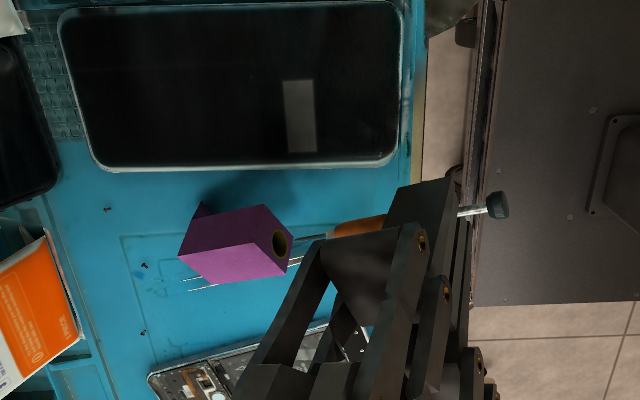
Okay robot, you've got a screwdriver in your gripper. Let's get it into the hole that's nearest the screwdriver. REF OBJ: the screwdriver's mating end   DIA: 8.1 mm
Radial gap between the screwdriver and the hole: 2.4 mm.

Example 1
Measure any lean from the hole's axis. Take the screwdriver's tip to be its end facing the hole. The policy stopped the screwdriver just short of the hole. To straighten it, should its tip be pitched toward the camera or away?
Its tip should be pitched toward the camera.
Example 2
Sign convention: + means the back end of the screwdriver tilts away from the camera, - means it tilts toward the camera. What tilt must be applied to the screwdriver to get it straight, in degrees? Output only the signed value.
+6
